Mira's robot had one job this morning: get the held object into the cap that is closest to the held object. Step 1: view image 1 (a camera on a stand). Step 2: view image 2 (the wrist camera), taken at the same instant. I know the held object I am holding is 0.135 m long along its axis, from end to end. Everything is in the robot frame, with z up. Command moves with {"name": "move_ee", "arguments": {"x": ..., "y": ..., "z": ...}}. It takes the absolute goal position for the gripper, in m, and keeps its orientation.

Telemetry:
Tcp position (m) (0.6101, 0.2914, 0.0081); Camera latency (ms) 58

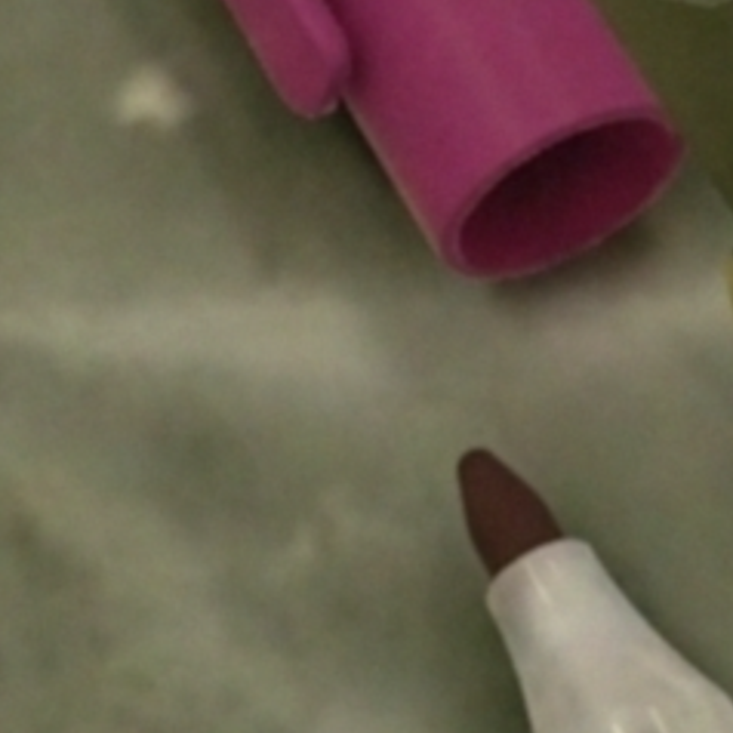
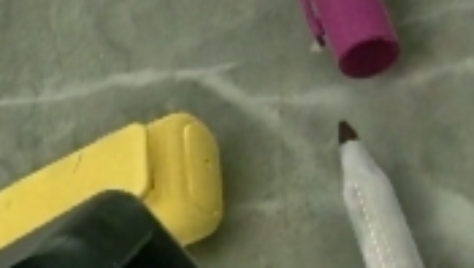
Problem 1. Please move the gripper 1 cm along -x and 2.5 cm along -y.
{"name": "move_ee", "arguments": {"x": 0.6001, "y": 0.2664, "z": 0.0081}}
